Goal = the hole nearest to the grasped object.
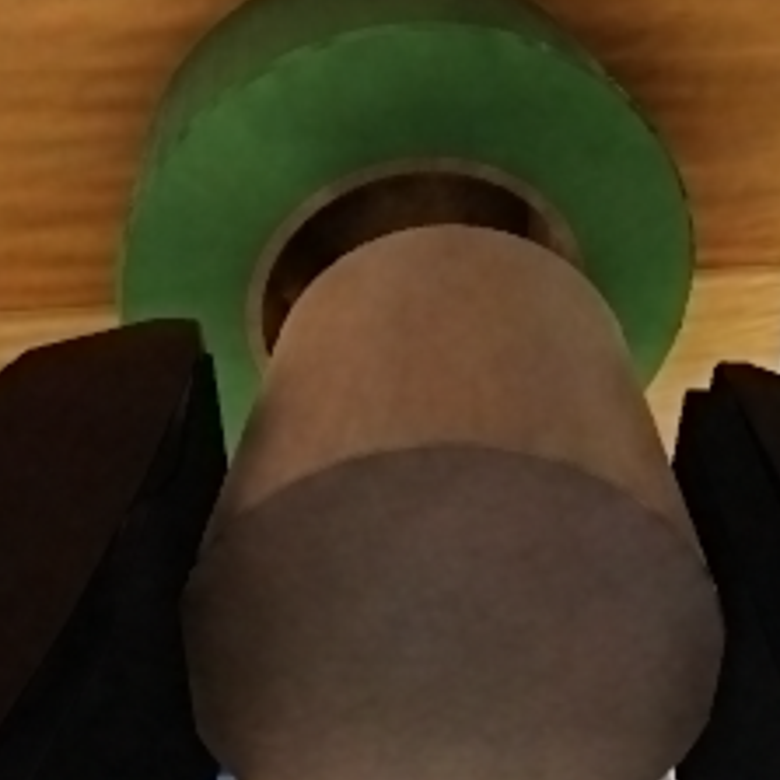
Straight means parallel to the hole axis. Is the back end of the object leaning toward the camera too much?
Yes
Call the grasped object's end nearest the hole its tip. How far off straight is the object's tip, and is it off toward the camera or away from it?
10°, away from the camera
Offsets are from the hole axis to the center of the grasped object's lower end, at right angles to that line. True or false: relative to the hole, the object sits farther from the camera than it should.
False
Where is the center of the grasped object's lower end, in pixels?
(451, 393)
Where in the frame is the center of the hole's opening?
(421, 316)
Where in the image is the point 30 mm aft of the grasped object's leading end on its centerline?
(450, 674)
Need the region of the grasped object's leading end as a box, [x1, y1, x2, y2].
[271, 224, 630, 536]
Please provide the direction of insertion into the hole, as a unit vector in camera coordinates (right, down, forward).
[-0.19, -0.56, 0.81]
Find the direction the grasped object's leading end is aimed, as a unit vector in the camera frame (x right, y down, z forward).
[-0.01, -0.44, 0.90]
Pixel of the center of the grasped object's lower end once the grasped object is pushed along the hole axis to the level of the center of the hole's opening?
(419, 280)
